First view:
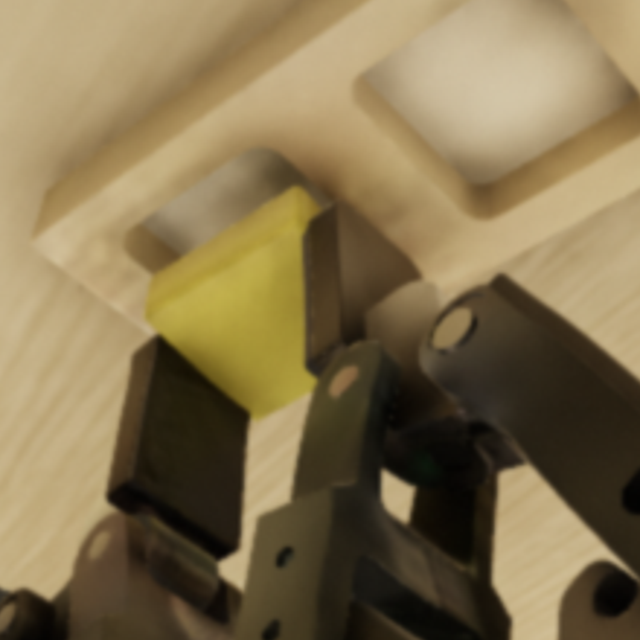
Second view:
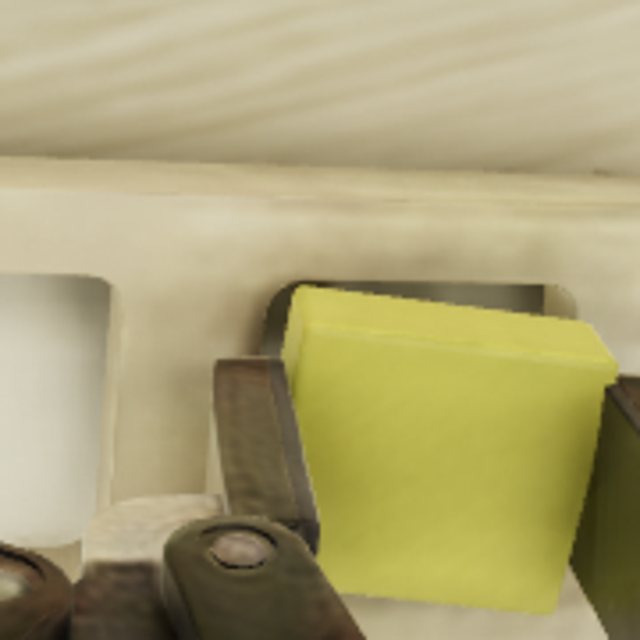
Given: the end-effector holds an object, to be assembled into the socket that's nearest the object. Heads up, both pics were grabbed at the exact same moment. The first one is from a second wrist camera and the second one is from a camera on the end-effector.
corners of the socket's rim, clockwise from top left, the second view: (268, 277), (583, 285), (538, 582), (237, 585)
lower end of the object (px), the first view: (276, 288)
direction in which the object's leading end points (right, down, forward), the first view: [0.02, -0.60, 0.80]
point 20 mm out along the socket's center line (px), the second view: (470, 518)
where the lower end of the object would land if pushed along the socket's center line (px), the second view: (399, 406)
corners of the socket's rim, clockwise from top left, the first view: (111, 242), (263, 138), (407, 270), (254, 354)
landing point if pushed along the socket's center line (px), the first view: (279, 263)
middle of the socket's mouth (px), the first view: (258, 256)
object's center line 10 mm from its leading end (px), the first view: (274, 326)
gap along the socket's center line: 5.8 mm

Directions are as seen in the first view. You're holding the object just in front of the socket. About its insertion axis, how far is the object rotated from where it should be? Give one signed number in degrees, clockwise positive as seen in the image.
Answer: +4°
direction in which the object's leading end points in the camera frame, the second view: [-0.03, -0.32, 0.95]

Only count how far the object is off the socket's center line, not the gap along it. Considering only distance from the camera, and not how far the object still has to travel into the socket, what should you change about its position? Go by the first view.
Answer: Move it closer to the camera

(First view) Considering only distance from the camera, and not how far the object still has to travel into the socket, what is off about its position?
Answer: It is too far from the camera

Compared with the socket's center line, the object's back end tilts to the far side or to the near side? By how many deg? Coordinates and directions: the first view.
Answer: near side, 8 degrees

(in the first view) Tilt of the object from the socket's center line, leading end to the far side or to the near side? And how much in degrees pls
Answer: far side, 8 degrees
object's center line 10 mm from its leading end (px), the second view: (434, 472)
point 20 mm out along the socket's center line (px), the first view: (247, 343)
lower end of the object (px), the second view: (415, 427)

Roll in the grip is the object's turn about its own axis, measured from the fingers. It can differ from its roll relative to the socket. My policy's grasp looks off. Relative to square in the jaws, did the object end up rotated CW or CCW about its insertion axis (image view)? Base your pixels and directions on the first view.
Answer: CW
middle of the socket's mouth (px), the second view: (409, 436)
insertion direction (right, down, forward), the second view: [-0.15, -0.27, 0.95]

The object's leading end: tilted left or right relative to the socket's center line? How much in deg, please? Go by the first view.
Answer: left, 2 degrees

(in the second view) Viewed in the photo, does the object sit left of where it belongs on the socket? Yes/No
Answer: Yes

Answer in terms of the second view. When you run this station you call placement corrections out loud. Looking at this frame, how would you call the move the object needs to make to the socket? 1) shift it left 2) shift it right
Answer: 2
